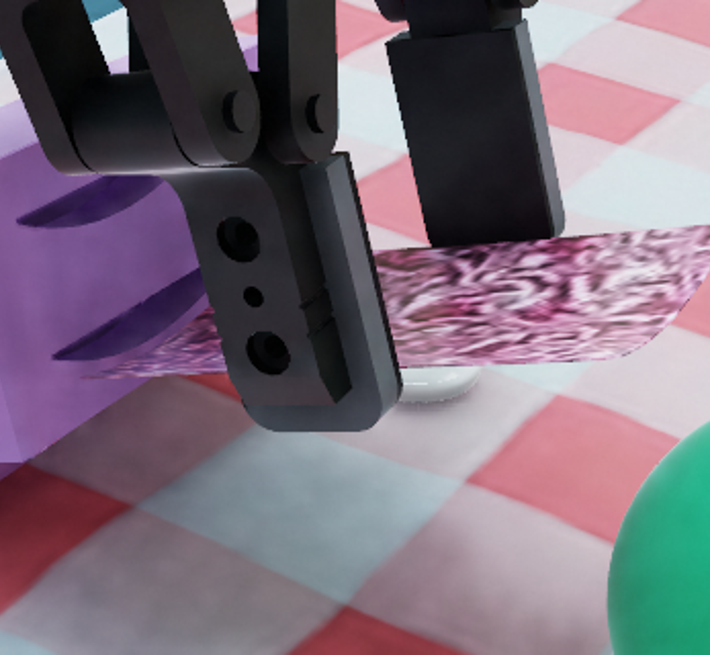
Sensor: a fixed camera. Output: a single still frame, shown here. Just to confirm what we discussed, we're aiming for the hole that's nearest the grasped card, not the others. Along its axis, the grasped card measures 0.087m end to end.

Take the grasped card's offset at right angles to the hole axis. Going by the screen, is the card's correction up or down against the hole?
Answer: The correction is up on the screen.
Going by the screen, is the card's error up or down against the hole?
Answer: The error is down on the screen.
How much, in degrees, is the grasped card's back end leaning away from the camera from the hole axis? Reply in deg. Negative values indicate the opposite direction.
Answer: 1
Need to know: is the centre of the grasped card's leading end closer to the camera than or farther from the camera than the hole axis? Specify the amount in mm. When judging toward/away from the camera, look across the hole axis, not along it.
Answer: 0.5 mm farther
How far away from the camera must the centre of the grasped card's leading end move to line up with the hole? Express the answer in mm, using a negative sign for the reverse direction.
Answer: -0.5
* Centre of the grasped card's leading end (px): (175,324)
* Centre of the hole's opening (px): (165,308)
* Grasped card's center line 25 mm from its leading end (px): (309,316)
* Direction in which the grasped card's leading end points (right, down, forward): [-0.89, 0.05, 0.46]
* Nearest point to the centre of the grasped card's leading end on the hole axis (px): (172,308)
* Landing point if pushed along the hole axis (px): (168,325)
